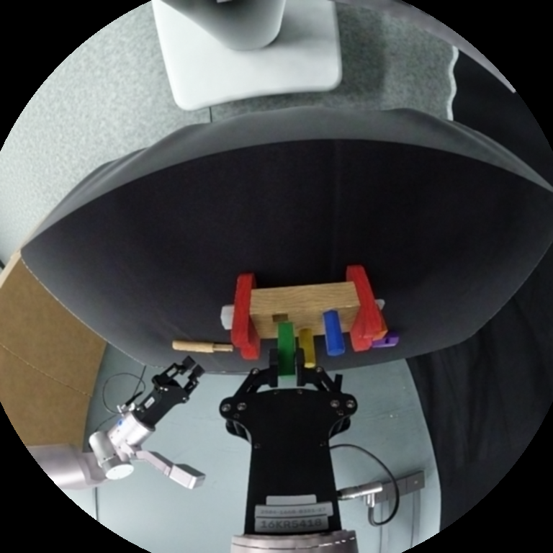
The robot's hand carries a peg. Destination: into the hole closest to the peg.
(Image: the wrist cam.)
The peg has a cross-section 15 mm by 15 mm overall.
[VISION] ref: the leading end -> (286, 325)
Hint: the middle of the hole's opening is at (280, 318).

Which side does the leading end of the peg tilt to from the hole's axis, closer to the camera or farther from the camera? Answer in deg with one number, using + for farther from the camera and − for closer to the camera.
-1
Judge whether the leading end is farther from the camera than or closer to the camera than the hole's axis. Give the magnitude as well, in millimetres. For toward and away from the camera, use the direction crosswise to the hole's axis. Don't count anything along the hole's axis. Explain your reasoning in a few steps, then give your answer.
Leading end at (286, 325), hole at (280, 318)
Gap along the axis ≈ 4.3 mm
Pushed straight in, it lands at (286, 321)
Its miss has a component of 3.2 px farther from the camera
Scale that way ≈ 0.48 px/mm
Offset = 3.2 / 0.48 = 6.7 mm
=> 6.7 mm farther
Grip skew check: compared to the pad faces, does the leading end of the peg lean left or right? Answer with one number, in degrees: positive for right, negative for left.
0
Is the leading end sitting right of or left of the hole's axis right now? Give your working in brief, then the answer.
Leading end at (286, 325), hole at (280, 318)
Gap along the axis ≈ 4.3 mm
Pushed straight in, it lands at (286, 321)
Its miss has a component of 5.6 px right
Scale that way ≈ 0.99 px/mm
Offset = 5.6 / 0.99 = 5.7 mm
=> Right
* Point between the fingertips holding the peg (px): (286, 356)
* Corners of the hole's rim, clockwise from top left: (271, 315), (287, 314), (288, 321), (273, 322)
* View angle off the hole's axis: 60°
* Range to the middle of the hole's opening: 20.9 cm
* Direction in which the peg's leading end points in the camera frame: [-0.01, -0.76, 0.65]
